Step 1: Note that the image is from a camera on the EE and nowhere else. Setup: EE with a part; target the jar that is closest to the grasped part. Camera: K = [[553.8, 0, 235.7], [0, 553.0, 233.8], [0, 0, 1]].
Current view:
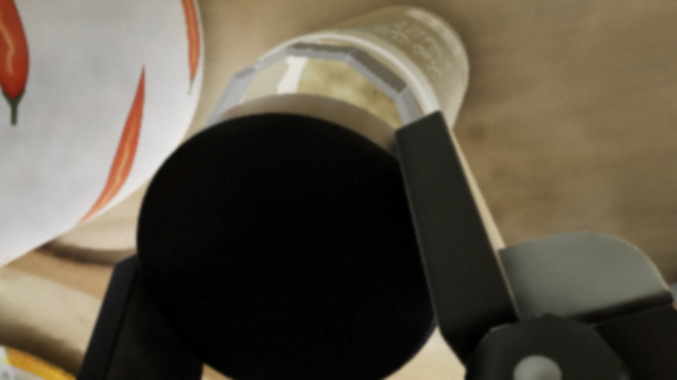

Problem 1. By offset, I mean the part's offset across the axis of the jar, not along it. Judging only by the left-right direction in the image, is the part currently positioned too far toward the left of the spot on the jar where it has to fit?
No
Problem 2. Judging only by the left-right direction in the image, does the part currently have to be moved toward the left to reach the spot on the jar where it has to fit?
Yes
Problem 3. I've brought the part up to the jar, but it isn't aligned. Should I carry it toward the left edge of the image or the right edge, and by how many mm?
The left edge, 3.9 mm
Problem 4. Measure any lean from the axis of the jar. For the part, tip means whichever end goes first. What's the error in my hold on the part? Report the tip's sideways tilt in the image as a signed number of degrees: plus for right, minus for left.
-7°
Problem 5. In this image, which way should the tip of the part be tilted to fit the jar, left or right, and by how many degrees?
Right, 7 degrees
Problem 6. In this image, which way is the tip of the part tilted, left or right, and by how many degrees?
Left, 7 degrees
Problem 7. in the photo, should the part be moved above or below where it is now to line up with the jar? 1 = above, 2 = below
1
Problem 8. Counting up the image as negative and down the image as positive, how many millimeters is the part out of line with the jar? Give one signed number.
+8.1 mm
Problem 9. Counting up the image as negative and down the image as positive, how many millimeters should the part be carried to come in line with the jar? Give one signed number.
-8.1 mm
